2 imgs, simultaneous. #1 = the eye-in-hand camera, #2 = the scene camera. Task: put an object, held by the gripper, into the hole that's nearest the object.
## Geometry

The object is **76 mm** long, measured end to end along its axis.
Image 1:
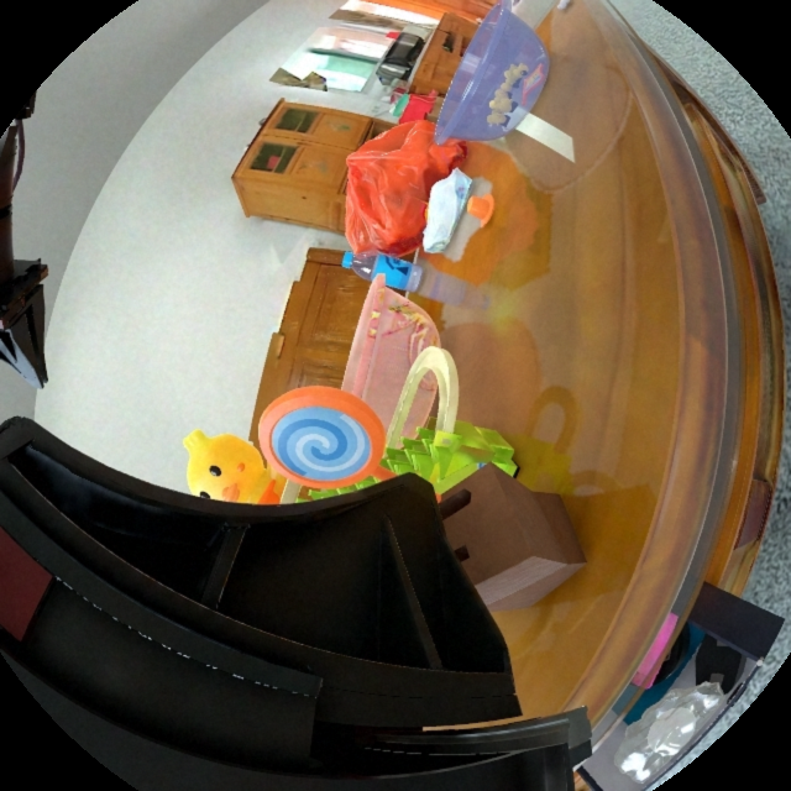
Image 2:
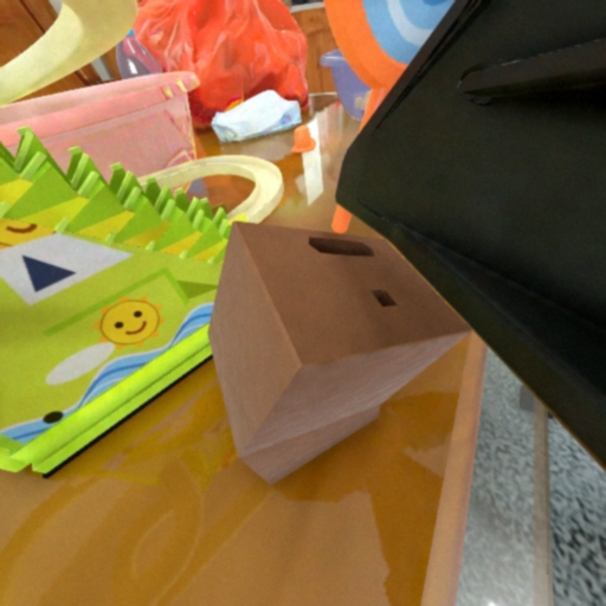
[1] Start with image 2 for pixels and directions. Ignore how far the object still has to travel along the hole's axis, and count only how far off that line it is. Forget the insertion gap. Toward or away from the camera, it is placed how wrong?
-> Too far away from the camera
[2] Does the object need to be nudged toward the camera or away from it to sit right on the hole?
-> Toward it
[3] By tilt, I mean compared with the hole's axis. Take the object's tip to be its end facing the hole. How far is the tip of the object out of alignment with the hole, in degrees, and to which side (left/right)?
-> 10 degrees, right
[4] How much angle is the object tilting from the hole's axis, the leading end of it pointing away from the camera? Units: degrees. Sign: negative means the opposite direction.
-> -1
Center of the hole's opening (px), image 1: (446, 508)
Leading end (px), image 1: (439, 500)
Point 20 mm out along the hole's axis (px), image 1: (414, 494)
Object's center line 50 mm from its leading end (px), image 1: (331, 448)
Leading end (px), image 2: (337, 232)
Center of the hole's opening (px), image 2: (343, 247)
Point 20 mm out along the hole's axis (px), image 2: (381, 180)
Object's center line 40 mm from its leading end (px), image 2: (395, 48)
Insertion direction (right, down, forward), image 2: [-0.37, 0.68, 0.63]
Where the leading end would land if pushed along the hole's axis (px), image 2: (334, 238)
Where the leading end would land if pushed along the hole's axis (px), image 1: (442, 501)
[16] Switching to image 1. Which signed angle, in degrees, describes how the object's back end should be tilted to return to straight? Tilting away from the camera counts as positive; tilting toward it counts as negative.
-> -10°
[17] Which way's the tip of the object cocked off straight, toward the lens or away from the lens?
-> Toward
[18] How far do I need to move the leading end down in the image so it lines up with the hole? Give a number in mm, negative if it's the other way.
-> +1.8
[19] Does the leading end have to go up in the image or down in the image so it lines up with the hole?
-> Down
